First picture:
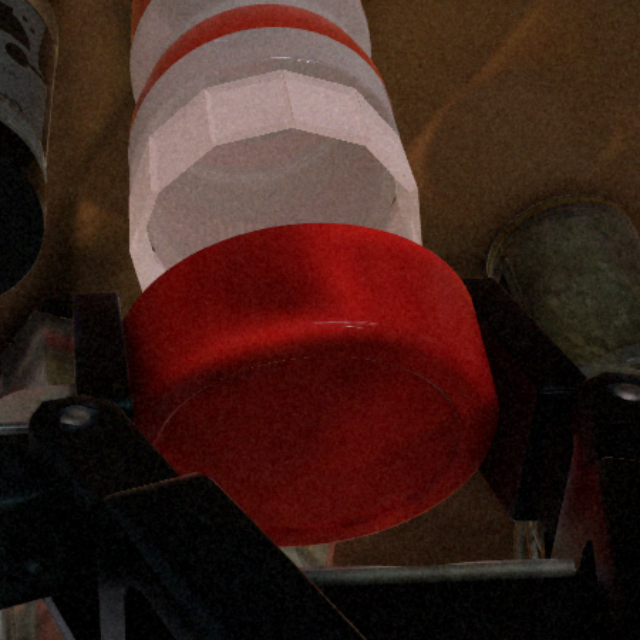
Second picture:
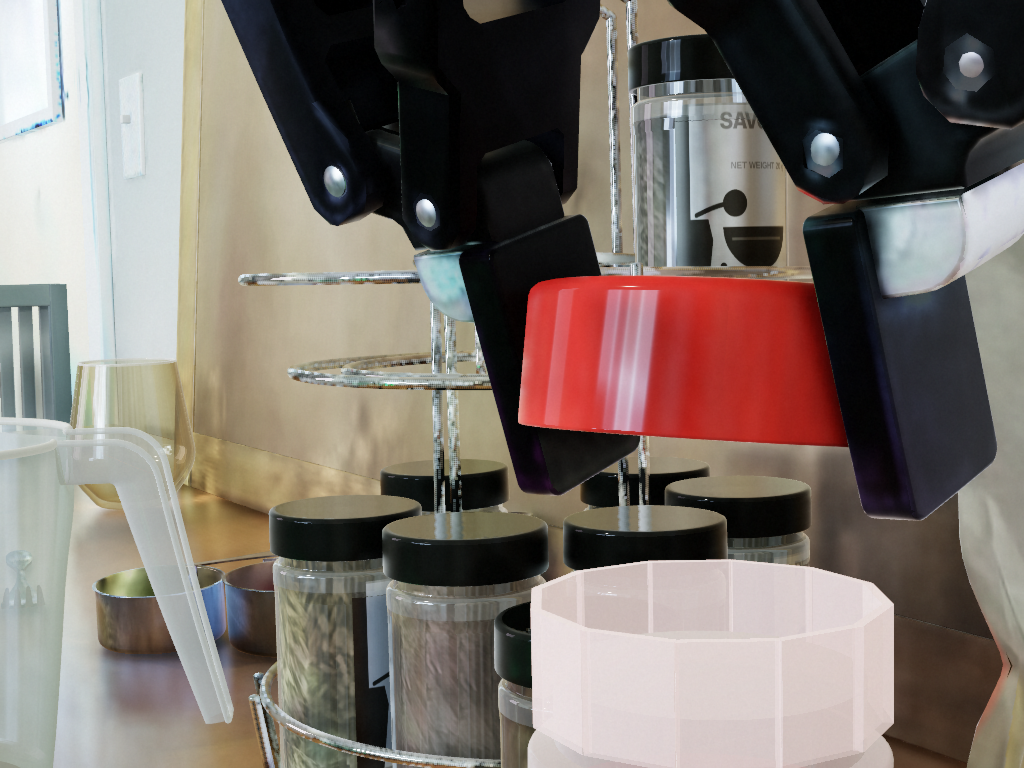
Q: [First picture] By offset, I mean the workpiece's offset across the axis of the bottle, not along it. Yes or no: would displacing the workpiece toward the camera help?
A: Yes
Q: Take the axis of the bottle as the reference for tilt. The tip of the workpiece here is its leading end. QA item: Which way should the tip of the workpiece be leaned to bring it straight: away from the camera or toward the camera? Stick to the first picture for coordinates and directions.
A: The tip should be leaned 7° away from the camera.
